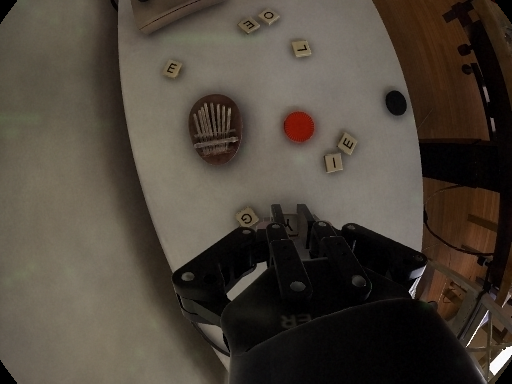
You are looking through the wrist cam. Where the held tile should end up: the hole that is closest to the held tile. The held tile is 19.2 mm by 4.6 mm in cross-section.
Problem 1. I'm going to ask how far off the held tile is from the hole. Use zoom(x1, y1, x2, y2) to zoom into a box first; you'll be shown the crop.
zoom(230, 190, 330, 290)
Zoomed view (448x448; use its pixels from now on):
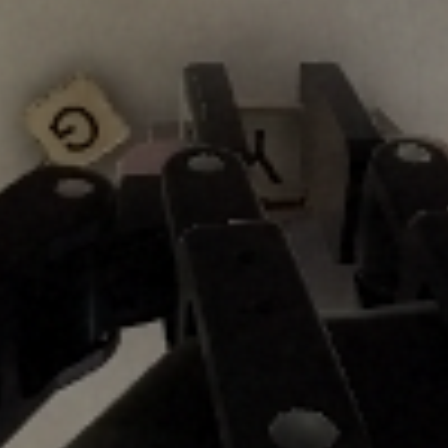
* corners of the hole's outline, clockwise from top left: (201, 202), (305, 195), (312, 206), (205, 214)
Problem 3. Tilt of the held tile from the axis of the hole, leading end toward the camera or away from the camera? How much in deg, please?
away, 7°
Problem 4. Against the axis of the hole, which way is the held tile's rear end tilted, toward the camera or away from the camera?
toward
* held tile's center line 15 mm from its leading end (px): (257, 124)
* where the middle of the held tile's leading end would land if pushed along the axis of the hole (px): (253, 202)
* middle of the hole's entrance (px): (256, 204)
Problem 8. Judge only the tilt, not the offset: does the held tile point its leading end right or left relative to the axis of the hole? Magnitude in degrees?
left, 3°
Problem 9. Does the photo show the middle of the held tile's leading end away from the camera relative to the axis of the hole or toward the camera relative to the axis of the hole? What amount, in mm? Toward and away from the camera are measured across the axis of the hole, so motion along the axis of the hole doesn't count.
Can't tell exactly from this view: probably between 2 mm toward and 8 mm away. A closer look or another angle would help.
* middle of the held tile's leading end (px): (253, 195)
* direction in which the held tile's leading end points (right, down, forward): [0.00, 0.95, 0.30]
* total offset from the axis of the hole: 1 mm
